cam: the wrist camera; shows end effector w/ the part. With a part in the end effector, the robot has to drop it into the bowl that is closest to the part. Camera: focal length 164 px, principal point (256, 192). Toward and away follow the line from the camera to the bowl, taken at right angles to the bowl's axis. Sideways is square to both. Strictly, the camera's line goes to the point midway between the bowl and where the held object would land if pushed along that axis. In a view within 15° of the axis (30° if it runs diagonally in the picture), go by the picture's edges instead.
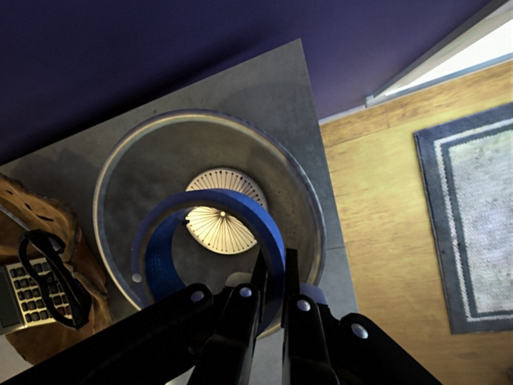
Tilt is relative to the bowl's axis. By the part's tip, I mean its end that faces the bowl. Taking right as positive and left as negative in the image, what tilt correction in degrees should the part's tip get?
-4°
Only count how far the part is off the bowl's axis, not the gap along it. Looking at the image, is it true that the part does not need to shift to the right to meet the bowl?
Yes
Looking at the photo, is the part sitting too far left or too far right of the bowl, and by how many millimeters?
Too far right, 18.9 mm
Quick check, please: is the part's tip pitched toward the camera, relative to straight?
No
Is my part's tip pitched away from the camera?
Yes.
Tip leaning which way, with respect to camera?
Away from the camera.
